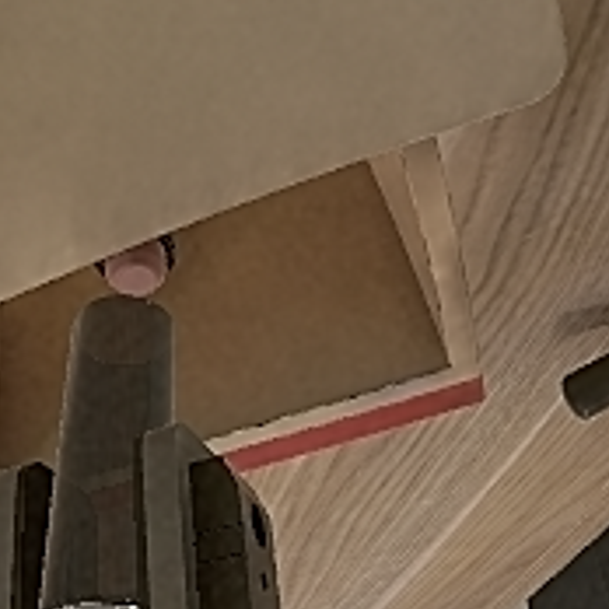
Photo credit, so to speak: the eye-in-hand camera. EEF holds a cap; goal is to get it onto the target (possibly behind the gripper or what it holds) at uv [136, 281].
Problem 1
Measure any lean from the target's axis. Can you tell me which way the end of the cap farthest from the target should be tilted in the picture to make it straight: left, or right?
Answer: Right

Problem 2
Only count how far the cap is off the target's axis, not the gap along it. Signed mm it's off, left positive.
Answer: 2.5 mm

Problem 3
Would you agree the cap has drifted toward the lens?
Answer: No

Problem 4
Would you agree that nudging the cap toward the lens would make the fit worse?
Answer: No

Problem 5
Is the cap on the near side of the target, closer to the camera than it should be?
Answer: No
